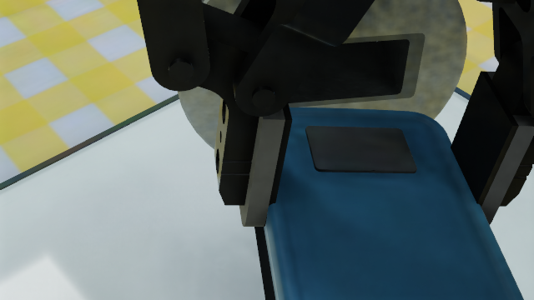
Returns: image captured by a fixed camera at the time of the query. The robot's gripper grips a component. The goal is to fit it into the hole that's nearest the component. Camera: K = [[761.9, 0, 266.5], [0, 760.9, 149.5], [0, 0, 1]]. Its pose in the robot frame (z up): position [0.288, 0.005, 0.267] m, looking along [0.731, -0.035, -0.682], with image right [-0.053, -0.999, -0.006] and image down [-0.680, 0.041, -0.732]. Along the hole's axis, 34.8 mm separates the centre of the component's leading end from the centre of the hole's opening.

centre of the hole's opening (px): (323, 73)
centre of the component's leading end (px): (339, 135)
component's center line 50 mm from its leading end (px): (377, 264)
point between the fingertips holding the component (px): (362, 193)
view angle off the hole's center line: 39°
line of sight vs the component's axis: 42°
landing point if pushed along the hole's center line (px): (319, 66)

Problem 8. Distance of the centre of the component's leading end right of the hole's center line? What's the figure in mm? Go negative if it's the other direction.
-1

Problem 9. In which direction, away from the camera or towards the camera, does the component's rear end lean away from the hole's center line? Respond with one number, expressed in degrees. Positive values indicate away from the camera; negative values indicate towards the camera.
-1

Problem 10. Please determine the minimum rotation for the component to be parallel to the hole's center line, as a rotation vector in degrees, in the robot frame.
[0, -1, 0]

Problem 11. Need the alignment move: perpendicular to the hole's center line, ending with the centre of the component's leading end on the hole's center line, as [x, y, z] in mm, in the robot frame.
[0.1, -1.5, -3.2]

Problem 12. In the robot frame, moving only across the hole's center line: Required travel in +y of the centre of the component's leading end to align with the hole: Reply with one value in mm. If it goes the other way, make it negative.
-1

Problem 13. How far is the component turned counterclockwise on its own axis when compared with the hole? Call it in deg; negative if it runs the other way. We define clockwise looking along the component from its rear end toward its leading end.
-8

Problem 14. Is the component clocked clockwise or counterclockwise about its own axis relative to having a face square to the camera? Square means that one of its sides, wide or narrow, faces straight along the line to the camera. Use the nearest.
clockwise

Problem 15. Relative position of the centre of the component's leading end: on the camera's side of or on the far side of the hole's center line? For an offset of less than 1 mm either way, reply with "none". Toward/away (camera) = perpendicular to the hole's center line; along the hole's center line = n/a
camera's side

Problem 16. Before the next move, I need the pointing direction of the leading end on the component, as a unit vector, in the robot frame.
[1.00, 0.07, -0.02]
